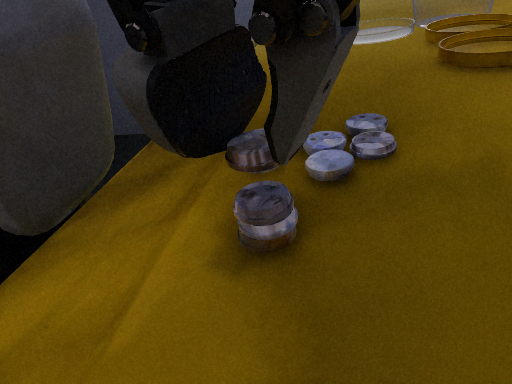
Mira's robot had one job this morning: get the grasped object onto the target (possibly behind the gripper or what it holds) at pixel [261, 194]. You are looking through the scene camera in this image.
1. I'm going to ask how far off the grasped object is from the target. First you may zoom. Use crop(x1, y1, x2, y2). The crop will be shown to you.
crop(200, 140, 320, 260)
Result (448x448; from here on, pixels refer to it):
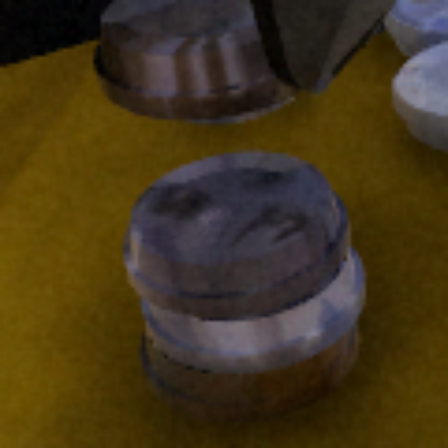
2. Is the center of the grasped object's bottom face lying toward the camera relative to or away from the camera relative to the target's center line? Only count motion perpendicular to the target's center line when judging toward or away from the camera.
toward
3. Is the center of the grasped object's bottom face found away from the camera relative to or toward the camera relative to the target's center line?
toward
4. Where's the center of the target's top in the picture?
(228, 204)
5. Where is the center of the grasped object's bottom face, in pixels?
(224, 60)
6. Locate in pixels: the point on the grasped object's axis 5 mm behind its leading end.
(215, 16)
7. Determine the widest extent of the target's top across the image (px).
207 px
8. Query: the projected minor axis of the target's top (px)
108 px
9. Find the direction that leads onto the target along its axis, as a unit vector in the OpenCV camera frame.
[0.17, 0.84, 0.52]
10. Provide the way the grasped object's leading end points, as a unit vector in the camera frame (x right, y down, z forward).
[0.18, 0.84, 0.51]
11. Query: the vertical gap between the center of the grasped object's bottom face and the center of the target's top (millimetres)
20 mm
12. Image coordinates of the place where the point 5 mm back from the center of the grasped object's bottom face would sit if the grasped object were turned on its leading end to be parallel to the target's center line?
(216, 16)
